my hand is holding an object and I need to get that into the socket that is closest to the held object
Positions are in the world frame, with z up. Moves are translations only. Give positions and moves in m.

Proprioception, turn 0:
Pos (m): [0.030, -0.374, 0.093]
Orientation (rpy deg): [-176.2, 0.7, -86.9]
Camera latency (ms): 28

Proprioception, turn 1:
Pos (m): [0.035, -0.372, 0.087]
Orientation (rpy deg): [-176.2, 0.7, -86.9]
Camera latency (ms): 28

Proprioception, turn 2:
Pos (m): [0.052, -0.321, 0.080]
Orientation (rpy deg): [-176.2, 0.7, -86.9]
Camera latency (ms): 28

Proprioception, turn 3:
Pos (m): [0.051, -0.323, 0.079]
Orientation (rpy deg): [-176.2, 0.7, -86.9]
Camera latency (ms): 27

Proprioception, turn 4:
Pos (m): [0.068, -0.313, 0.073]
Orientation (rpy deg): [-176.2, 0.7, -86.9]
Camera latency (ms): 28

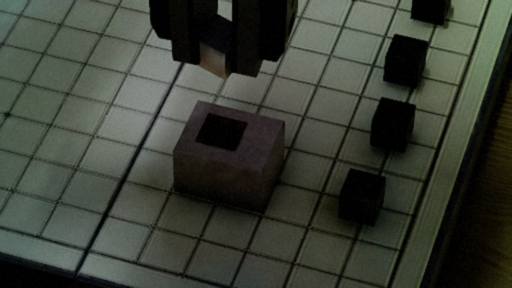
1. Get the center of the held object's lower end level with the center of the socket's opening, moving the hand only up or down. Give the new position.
[0.068, -0.313, 0.044]

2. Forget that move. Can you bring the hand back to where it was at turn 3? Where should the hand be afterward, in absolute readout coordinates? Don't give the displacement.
[0.051, -0.323, 0.079]

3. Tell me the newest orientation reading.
[-176.2, 0.7, -86.9]

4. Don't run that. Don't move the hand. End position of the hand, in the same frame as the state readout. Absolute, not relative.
[0.068, -0.313, 0.073]
